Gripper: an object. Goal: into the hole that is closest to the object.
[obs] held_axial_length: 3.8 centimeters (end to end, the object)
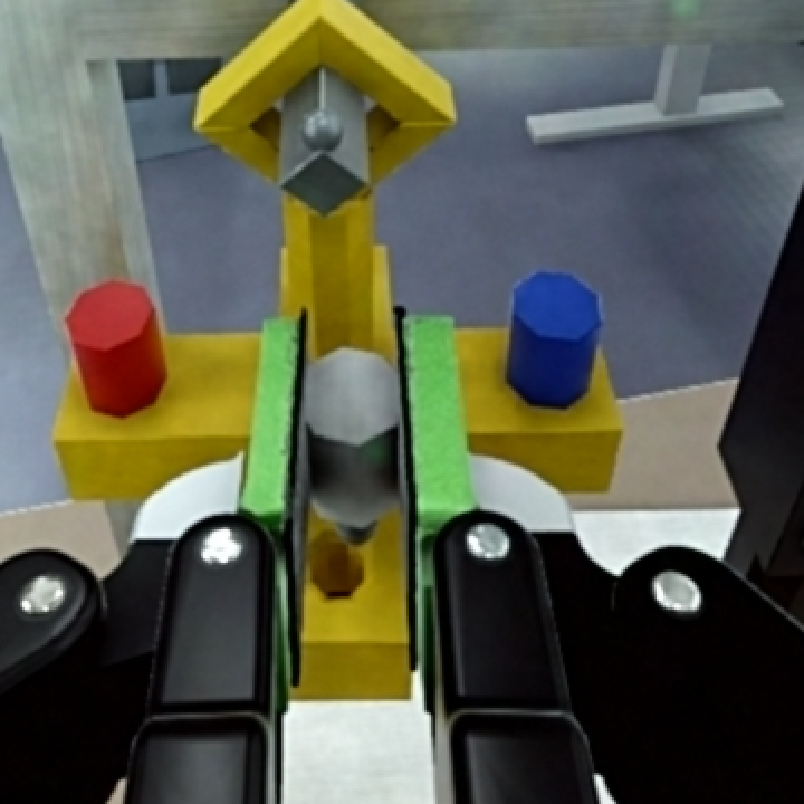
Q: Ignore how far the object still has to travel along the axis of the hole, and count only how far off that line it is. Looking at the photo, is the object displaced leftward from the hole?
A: No
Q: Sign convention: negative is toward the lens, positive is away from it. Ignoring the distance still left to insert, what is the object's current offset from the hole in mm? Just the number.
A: 3
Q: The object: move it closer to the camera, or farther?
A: Closer
